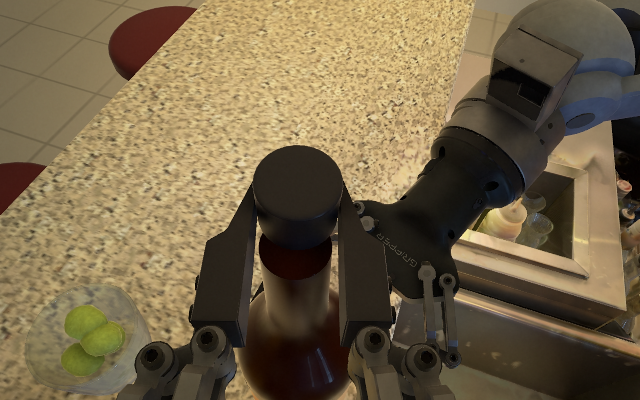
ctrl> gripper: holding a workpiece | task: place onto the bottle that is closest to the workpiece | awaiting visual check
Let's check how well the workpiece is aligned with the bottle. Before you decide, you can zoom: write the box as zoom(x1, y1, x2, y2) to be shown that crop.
zoom(190, 110, 410, 330)
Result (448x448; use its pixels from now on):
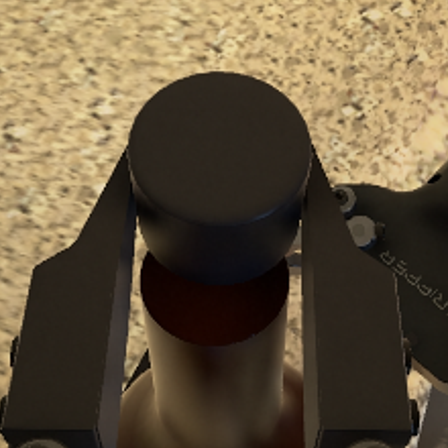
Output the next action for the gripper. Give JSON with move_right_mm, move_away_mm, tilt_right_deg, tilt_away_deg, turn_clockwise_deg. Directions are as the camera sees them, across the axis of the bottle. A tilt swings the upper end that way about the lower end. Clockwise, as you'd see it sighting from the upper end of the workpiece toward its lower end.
{"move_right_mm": -1.2, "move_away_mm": -12.1, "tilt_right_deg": -1, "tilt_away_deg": 5, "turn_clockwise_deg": 0}
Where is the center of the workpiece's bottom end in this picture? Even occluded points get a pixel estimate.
[219, 210]
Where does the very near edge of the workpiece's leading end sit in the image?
[221, 285]
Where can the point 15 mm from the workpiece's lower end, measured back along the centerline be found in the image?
[220, 169]
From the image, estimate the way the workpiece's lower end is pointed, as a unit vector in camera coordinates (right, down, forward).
[-0.05, 0.50, 0.86]
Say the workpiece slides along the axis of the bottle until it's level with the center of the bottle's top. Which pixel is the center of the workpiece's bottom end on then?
[219, 219]
